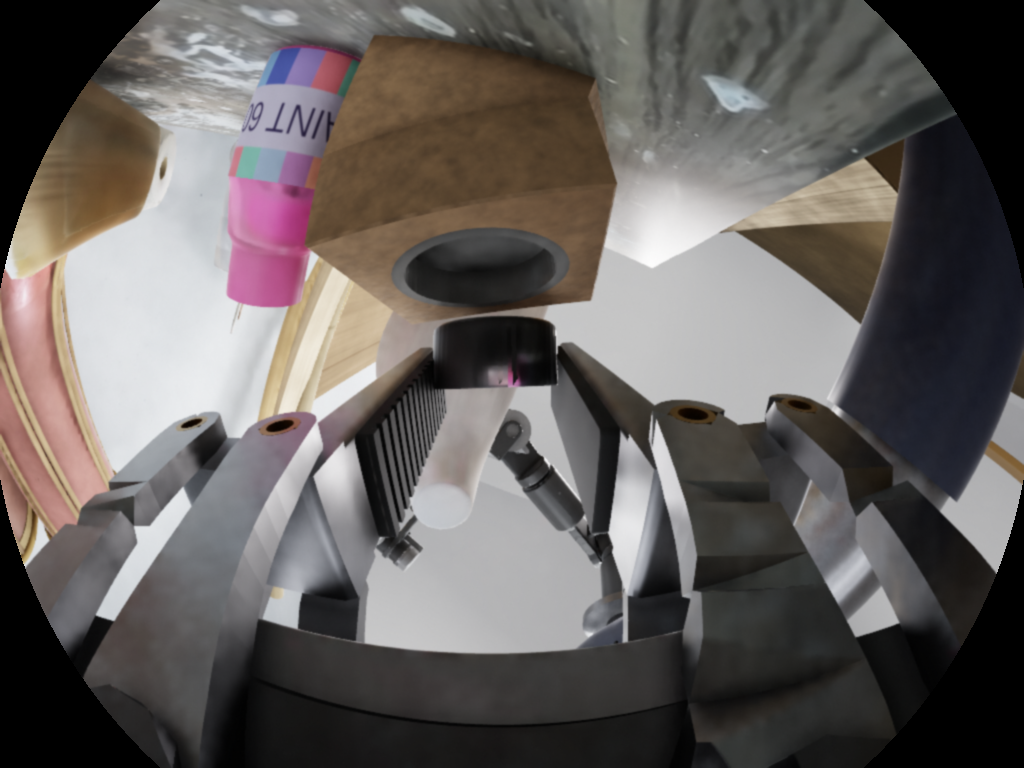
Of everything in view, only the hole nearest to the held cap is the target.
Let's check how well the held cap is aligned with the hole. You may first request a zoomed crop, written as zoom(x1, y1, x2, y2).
zoom(350, 170, 610, 430)
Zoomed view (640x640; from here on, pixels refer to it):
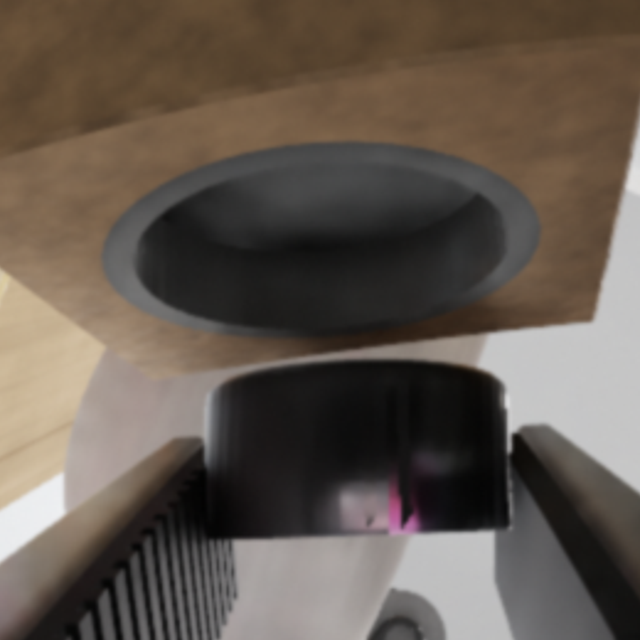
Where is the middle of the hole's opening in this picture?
[322, 260]
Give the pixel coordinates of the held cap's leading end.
[356, 386]
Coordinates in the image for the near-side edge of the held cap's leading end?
[354, 357]
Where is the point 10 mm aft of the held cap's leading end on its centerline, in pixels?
[358, 471]
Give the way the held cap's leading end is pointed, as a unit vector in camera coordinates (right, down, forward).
[-0.04, -1.00, 0.00]
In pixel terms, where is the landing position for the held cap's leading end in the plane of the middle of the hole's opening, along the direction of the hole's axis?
[350, 322]
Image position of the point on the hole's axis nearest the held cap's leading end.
[327, 334]
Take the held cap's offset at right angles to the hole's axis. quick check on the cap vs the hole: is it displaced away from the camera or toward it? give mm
away from the camera, 17.8 mm
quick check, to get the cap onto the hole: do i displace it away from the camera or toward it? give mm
toward the camera, 17.8 mm
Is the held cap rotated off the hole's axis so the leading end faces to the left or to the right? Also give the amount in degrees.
3° right
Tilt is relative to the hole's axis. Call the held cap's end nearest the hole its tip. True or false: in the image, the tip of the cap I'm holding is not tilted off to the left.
True
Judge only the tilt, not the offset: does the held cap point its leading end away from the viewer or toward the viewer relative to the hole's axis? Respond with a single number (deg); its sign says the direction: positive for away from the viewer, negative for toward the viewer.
-8
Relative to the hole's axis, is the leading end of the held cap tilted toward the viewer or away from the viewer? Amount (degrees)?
8° toward
